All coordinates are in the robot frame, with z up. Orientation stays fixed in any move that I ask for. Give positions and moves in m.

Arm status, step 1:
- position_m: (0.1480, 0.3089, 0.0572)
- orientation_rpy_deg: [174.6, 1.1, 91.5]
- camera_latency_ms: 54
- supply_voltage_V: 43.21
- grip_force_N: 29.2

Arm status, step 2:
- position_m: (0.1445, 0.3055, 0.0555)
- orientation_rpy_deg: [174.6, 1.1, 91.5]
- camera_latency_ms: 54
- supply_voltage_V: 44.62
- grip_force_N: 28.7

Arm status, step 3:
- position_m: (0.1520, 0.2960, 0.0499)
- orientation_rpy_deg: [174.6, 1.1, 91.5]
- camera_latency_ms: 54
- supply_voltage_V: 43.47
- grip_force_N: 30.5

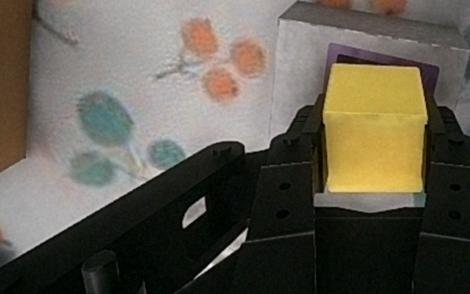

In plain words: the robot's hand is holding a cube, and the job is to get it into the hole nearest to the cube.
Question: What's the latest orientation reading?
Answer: [174.6, 1.1, 91.5]
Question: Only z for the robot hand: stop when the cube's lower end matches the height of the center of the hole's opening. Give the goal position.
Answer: (0.1520, 0.2960, 0.0460)
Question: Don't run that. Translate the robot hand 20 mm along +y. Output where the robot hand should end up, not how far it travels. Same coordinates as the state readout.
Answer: (0.1520, 0.3160, 0.0499)
